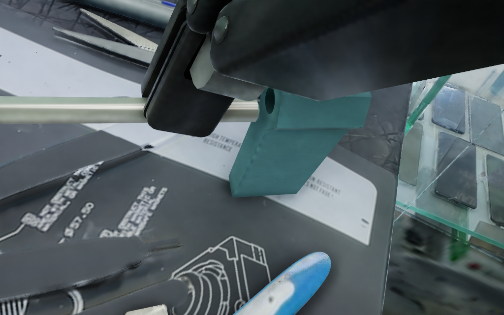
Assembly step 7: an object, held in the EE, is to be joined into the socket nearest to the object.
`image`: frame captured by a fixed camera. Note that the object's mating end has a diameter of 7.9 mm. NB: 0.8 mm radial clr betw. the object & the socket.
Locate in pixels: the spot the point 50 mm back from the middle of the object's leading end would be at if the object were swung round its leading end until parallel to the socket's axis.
(100, 108)
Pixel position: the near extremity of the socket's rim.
(274, 100)
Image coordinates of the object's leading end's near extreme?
(260, 110)
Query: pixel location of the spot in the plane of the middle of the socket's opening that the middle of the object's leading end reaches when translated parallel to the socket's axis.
(270, 110)
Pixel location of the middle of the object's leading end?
(256, 110)
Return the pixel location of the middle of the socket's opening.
(269, 100)
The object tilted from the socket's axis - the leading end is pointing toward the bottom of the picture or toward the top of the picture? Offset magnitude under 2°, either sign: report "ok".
ok
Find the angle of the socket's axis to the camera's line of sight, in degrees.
69°
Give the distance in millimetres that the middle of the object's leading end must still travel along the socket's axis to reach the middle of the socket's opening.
5.1 mm
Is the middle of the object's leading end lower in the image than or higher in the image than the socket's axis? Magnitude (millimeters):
lower, 3.5 mm
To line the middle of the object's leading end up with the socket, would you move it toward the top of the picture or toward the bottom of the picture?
up
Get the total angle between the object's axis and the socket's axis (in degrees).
1°
